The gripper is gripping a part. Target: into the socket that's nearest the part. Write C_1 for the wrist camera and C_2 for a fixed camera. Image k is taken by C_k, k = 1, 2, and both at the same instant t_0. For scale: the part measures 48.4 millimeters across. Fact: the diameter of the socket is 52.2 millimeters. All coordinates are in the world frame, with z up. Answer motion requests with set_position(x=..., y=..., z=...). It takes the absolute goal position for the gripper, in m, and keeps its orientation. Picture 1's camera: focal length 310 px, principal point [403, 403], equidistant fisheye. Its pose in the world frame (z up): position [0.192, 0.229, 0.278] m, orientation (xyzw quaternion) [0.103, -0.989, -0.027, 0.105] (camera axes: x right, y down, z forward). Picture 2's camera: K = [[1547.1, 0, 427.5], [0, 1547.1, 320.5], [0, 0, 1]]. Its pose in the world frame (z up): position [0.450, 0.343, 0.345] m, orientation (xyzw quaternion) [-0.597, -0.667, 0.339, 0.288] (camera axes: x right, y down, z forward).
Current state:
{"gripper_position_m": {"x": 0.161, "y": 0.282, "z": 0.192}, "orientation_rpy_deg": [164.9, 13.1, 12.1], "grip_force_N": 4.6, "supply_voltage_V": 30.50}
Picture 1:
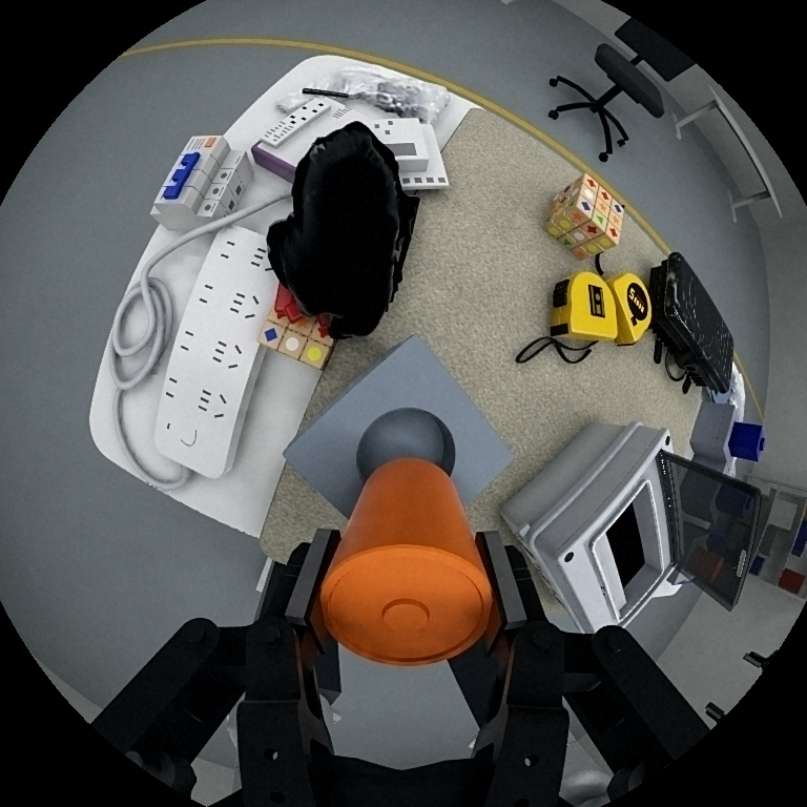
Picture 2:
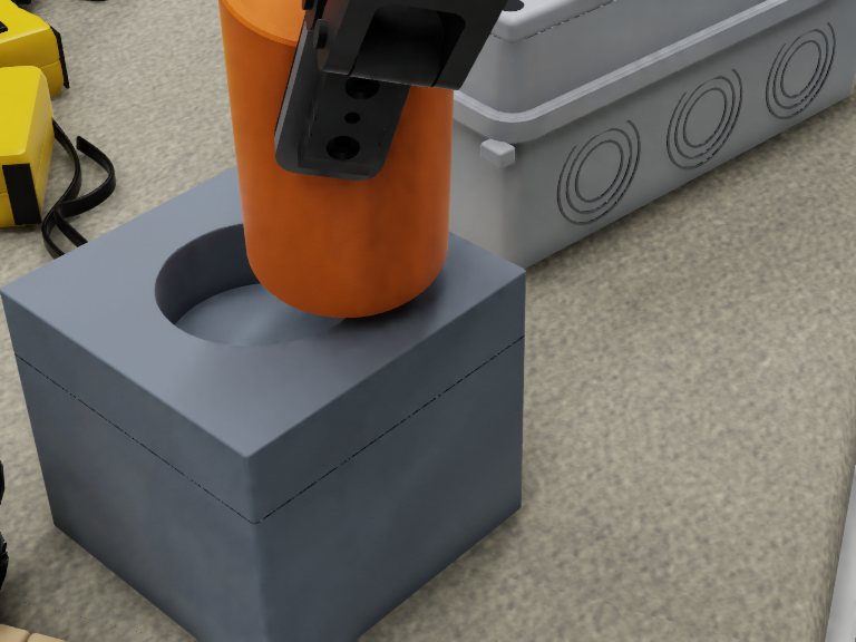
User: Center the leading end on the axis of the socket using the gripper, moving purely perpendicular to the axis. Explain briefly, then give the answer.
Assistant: Now at {"x": 0.161, "y": 0.282, "z": 0.192}
Move by {"x": 0.003, "y": -0.021, "z": 0.000}
x: 0.161 + 0.003 = 0.164
y: 0.282 - 0.021 = 0.261
z: 0.192 + 0.000 = 0.192
Final answer: set_position(x=0.164, y=0.261, z=0.192)
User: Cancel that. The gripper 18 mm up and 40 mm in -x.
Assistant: set_position(x=0.121, y=0.282, z=0.210)
